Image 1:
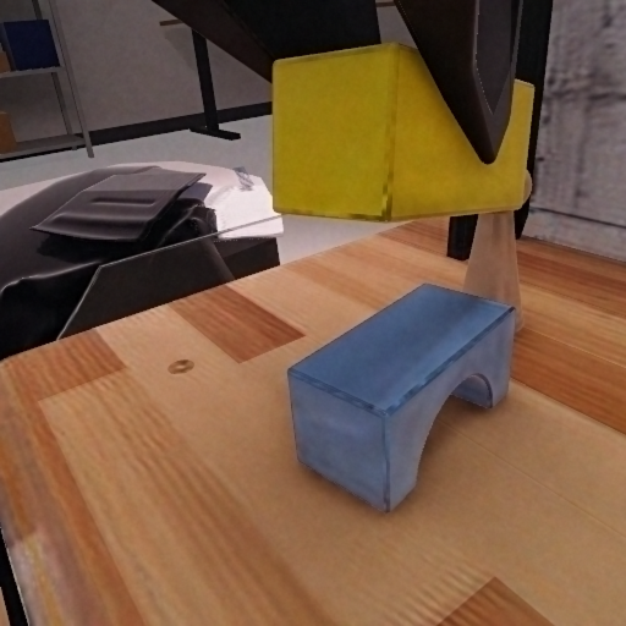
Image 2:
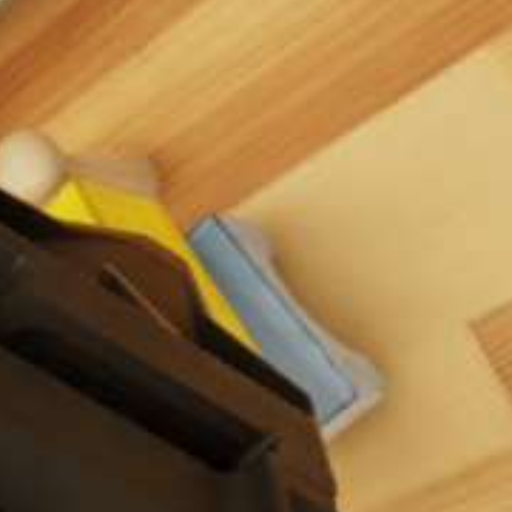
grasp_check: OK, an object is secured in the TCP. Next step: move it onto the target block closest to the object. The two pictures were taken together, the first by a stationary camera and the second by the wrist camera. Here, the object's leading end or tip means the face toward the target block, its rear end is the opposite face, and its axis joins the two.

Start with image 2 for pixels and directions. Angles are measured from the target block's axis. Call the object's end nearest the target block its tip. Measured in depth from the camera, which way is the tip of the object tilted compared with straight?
Toward the camera

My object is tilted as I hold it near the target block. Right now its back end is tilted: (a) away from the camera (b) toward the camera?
a

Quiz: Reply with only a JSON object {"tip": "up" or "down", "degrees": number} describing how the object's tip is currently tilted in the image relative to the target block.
{"tip": "down", "degrees": 7}

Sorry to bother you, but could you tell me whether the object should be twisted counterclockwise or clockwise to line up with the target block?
Clockwise

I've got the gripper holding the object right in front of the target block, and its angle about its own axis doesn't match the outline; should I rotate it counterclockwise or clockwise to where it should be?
Rotate it 2° clockwise.

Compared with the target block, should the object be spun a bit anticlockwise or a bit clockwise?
clockwise
